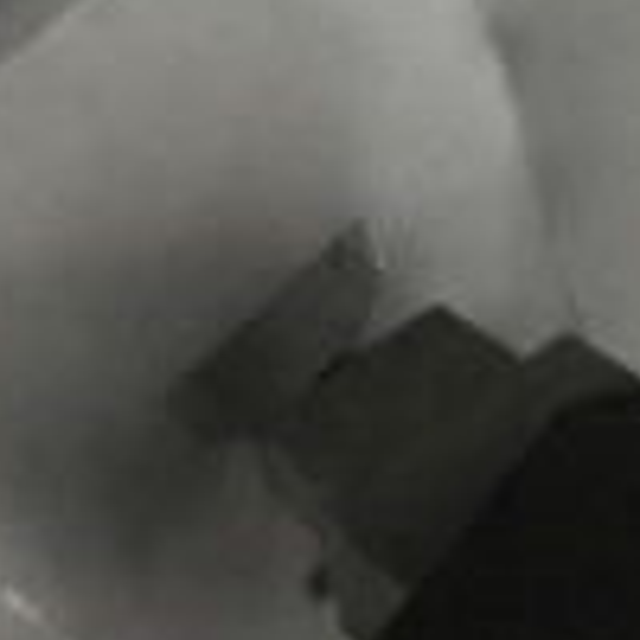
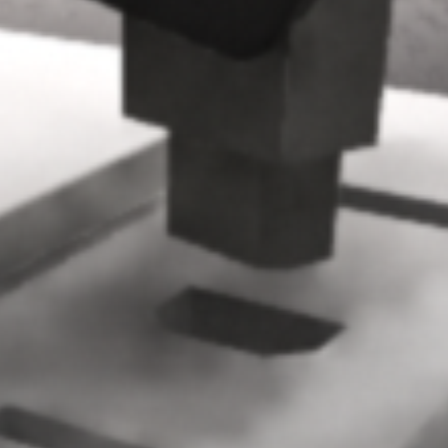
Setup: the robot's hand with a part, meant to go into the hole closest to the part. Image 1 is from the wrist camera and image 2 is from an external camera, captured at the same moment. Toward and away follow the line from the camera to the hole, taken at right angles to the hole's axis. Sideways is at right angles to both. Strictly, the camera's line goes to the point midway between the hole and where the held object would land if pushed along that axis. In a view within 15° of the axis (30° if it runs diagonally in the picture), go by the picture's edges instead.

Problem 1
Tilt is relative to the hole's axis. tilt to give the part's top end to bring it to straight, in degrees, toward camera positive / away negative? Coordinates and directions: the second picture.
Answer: +4°

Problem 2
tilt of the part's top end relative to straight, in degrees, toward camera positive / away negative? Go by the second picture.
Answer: -4°

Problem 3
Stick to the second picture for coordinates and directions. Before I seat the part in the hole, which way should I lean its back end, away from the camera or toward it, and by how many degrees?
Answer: Toward the camera, by 4 degrees.

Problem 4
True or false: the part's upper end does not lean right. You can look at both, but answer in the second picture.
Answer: false
